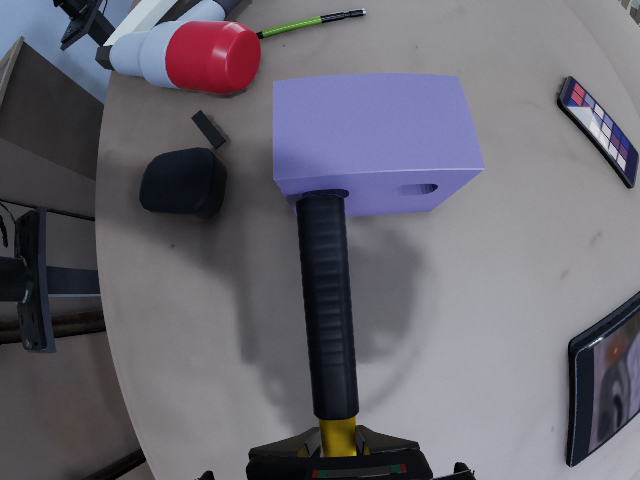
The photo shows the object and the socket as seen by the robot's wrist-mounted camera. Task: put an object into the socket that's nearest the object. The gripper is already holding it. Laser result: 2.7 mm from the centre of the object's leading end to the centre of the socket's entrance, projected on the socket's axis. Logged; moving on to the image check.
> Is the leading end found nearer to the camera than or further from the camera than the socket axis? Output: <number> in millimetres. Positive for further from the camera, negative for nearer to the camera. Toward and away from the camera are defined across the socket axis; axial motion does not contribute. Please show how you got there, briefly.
Leading end at (319, 198), socket at (324, 195)
Gap along the axis ≈ 2.7 mm
Pushed straight in, it lands at (319, 194)
Its miss has a component of 1.5 px nearer to the camera
Scale that way ≈ 0.48 px/mm
Offset = 1.5 / 0.48 = 3.1 mm
Answer: -3.1
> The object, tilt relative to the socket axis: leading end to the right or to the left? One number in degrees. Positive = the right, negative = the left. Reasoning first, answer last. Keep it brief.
Leading end at (319, 198)
50 mm back along its center line: (326, 282)
If it were straight, that would be at (325, 282)
The difference has a component of 1.3 px to the right
At about 1.72 px/mm, that's 1.3 / 1.72 = 0.8 mm
Its back end leans asin(0.8 / 50) = 1° that way, so its leading end points to the left
Answer: -1
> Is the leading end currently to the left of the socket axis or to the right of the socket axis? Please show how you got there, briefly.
Leading end at (319, 198), socket at (324, 195)
Gap along the axis ≈ 2.7 mm
Pushed straight in, it lands at (319, 194)
Its miss has a component of 5.5 px to the left
Scale that way ≈ 1.64 px/mm
Offset = 5.5 / 1.64 = 3.4 mm
Answer: Left
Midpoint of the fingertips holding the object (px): (338, 434)
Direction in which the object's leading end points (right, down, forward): [-0.08, -0.99, 0.11]
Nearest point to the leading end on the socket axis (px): (325, 199)
